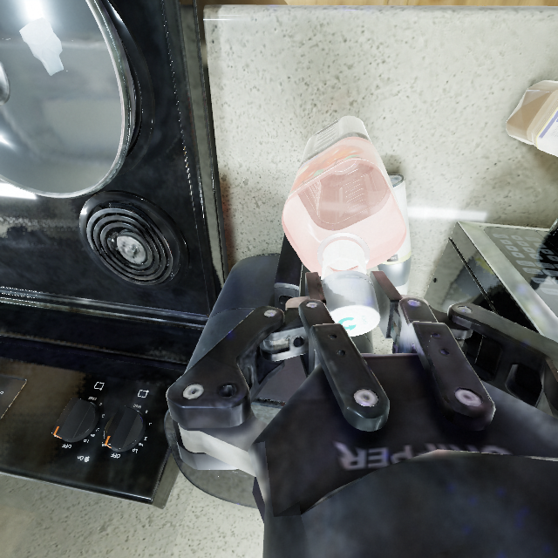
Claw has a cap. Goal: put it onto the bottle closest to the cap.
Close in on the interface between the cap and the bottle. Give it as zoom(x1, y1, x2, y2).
zoom(310, 220, 430, 340)
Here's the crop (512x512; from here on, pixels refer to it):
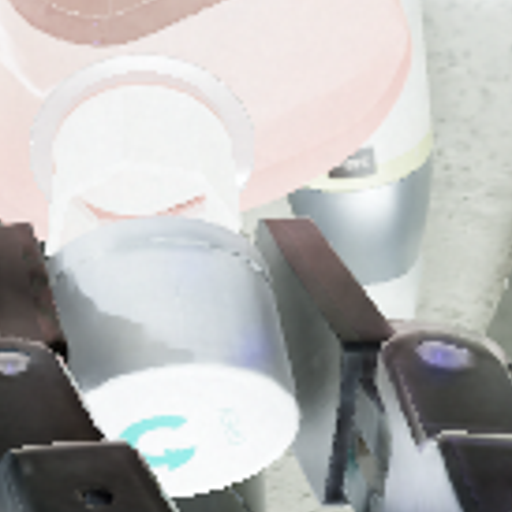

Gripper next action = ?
Tilt the cap's tail end 7 degrees left and 14 degrees to the near side, pivoting on its leading end. Shift the cap 1 mm left and 4 mm to the near side. Then guide it straight on.
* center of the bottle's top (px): (140, 239)
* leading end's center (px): (147, 291)
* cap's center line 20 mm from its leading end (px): (170, 417)
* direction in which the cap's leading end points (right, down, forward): [0.00, -0.76, 0.66]
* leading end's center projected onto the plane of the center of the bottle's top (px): (146, 260)
